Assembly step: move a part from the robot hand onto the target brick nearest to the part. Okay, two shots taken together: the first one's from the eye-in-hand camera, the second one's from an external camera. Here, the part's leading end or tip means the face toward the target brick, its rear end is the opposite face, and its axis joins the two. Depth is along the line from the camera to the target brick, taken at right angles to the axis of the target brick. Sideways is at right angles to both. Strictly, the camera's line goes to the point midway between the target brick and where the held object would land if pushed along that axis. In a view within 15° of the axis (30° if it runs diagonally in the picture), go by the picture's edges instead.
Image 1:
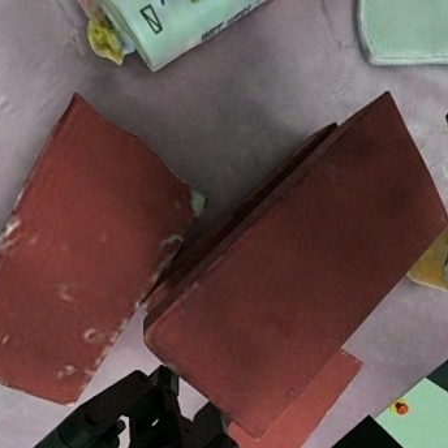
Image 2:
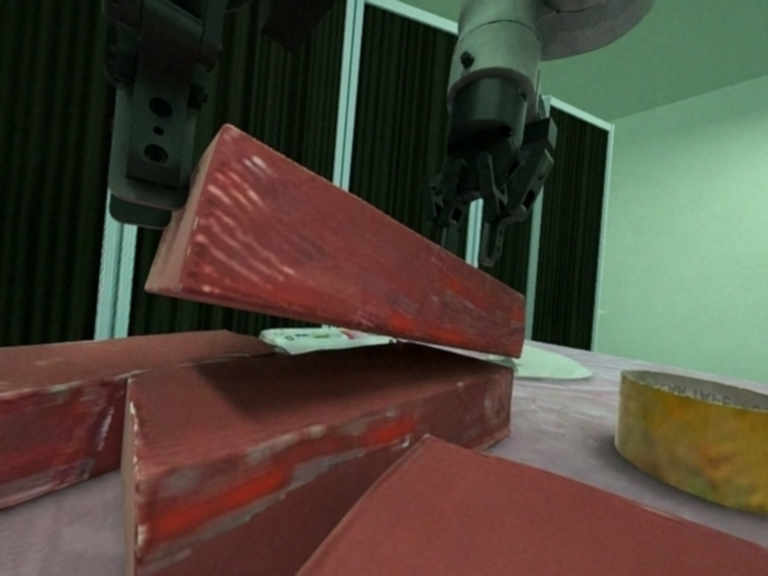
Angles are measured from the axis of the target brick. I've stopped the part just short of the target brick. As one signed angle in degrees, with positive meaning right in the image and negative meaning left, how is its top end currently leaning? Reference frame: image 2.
6°

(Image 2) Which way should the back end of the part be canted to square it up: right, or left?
It should be canted left.

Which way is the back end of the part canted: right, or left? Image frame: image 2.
It's canted right.

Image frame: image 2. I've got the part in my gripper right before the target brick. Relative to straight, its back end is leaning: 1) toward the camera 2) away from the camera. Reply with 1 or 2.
2

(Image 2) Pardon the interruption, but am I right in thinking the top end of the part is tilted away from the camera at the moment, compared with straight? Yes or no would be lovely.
Yes

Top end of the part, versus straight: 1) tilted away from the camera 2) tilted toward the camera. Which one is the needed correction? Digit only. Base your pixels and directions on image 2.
2

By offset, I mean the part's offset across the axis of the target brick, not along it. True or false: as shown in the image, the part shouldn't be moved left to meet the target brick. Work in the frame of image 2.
False

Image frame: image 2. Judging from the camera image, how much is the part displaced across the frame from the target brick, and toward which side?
6 mm toward the right

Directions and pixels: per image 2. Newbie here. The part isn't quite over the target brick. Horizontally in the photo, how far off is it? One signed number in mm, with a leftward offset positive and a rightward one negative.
-6 mm
